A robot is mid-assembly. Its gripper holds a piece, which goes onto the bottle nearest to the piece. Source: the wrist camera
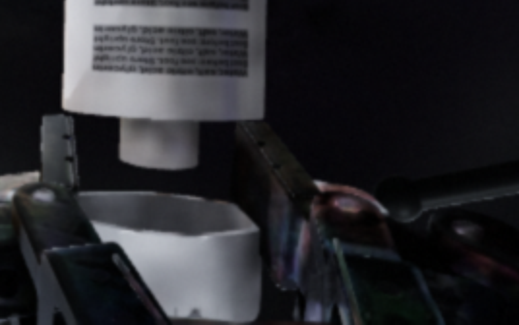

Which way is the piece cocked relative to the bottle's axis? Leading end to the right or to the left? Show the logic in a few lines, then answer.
Leading end at (158,210)
10 mm back along its center line: (156,253)
If it were straight, that would be at (157,254)
The difference has a component of 1.4 px to the left
At about 4.41 px/mm, that's 1.4 / 4.41 = 0.3 mm
Its rear end leans asin(0.3 / 10) = 2° that way, so its leading end points to the right
Final answer: Right

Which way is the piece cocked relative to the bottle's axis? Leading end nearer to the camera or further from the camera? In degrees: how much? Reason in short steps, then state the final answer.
Leading end at (158,210)
10 mm back along its center line: (156,253)
If it were straight, that would be at (157,254)
The difference has a component of 0.8 px further from the camera
At about 1.36 px/mm, that's 0.8 / 1.36 = 0.6 mm
Its rear end leans asin(0.6 / 10) = 3° that way, so its leading end points nearer to the camera
Final answer: Nearer, 3 deg
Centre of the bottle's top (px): (158,161)
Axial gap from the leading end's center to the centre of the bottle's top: 11.2 mm
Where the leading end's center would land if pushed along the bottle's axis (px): (159,161)
